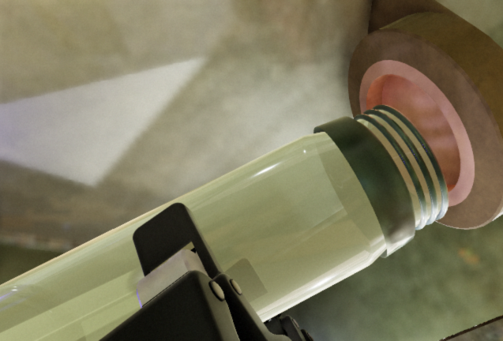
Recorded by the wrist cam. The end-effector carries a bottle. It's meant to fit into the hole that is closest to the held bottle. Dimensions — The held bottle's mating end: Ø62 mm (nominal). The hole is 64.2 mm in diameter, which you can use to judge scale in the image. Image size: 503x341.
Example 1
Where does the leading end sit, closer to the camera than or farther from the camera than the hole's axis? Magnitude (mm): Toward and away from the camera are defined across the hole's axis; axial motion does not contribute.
3 mm farther

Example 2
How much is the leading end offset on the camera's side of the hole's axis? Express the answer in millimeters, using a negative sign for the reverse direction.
-3

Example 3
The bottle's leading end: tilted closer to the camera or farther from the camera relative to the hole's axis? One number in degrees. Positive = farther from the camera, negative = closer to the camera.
-5

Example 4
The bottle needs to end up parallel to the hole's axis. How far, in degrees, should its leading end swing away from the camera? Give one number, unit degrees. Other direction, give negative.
+5

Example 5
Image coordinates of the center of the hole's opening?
(405, 137)

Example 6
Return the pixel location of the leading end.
(404, 162)

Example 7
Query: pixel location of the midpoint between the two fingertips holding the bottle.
(198, 241)

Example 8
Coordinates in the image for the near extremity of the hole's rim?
(442, 113)

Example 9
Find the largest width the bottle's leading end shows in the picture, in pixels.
130

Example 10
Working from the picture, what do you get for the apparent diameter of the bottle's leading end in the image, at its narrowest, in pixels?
52

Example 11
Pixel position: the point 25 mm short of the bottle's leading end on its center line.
(359, 184)

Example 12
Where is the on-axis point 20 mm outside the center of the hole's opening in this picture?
(371, 156)

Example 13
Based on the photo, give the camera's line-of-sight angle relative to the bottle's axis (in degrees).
68

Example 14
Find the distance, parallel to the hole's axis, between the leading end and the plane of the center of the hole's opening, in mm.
6 mm

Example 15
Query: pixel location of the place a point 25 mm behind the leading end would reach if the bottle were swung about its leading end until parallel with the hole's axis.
(361, 186)

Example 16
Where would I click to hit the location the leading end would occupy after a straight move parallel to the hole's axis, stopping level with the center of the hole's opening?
(413, 156)

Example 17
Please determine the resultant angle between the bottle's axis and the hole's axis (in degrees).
6
